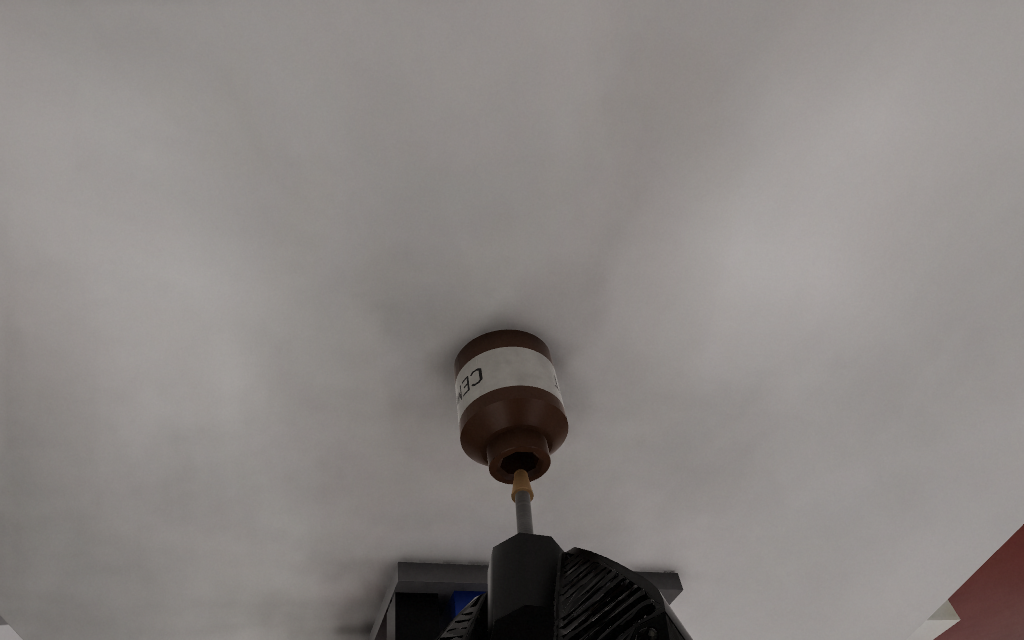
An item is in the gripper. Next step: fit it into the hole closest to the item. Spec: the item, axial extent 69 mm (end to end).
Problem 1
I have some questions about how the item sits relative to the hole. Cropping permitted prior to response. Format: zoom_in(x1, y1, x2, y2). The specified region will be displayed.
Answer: zoom_in(440, 410, 600, 570)
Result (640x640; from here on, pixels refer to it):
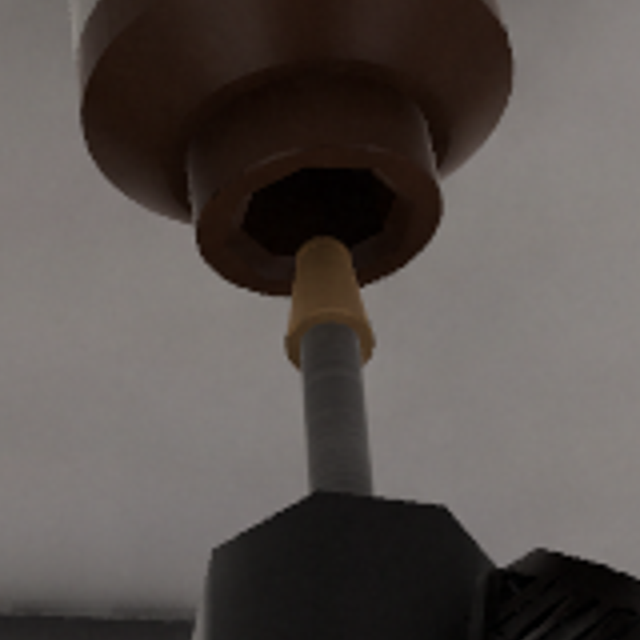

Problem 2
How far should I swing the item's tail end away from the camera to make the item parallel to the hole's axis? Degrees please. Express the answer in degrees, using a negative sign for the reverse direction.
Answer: 18

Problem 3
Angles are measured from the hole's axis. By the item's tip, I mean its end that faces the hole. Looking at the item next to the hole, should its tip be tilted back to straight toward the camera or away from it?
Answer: Its tip should be tilted back toward the camera.

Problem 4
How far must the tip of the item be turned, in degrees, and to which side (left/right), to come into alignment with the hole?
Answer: 3 degrees, left

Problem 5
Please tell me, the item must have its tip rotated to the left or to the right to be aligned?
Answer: To the left.

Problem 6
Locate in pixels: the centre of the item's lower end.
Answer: (322, 247)

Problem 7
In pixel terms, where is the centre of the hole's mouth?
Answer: (320, 225)

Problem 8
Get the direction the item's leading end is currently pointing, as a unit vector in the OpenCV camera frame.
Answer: [-0.04, -0.40, 0.91]

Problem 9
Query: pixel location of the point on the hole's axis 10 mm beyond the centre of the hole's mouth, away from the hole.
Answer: (337, 321)

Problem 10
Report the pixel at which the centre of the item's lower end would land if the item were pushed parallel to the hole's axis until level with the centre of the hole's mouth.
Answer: (317, 223)

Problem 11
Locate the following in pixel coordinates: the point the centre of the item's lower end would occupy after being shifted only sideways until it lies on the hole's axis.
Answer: (324, 249)
